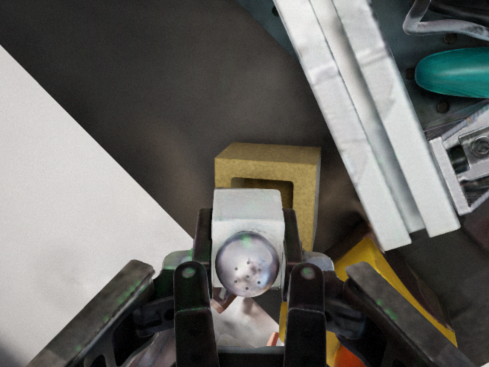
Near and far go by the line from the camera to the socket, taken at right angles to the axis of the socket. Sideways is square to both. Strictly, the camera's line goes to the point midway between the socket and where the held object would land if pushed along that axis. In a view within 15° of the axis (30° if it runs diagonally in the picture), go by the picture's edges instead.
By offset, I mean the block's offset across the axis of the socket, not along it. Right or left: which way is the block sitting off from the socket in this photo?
left
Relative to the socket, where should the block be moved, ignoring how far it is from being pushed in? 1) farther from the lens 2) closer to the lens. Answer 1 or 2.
2
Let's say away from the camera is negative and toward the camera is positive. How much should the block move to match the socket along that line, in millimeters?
+2.9 mm
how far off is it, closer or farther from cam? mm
farther, 2.9 mm
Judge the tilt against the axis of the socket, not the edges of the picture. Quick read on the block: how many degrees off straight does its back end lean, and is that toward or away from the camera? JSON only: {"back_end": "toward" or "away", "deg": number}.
{"back_end": "toward", "deg": 13}
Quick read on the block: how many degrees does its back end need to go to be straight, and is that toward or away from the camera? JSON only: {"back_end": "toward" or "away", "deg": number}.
{"back_end": "away", "deg": 13}
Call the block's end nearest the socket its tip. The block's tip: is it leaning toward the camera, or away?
away
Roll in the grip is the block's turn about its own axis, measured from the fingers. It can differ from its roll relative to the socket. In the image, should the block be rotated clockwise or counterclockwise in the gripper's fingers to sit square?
counterclockwise
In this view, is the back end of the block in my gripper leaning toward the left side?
No
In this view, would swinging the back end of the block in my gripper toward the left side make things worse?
No
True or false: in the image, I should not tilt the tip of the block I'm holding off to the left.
True
